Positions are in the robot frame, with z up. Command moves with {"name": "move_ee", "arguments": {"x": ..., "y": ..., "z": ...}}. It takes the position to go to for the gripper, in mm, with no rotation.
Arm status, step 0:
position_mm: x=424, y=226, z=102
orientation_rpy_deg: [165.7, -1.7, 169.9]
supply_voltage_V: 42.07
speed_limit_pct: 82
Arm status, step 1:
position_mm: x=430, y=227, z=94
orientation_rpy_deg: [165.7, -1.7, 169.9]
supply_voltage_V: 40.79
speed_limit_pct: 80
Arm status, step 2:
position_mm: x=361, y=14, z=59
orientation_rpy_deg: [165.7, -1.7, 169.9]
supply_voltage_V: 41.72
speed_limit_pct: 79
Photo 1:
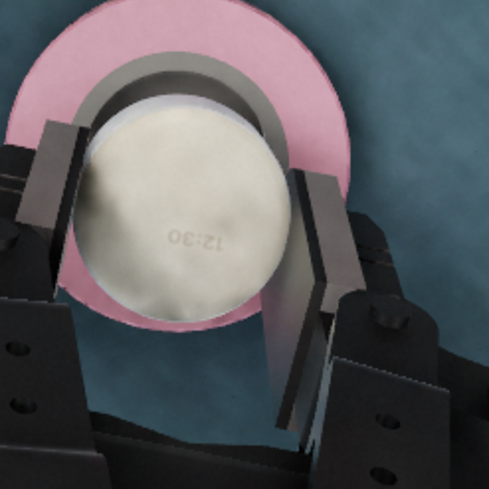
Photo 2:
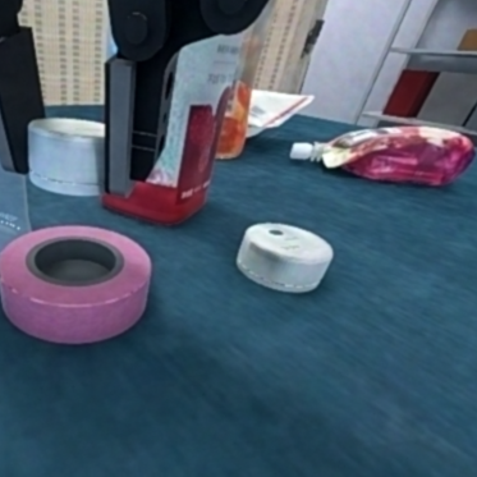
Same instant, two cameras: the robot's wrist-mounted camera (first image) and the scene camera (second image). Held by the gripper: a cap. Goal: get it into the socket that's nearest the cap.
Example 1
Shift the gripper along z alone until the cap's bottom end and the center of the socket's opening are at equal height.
{"name": "move_ee", "arguments": {"x": 361, "y": 14, "z": 28}}

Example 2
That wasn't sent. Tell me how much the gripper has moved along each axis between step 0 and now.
x=-63, y=-212, z=-43
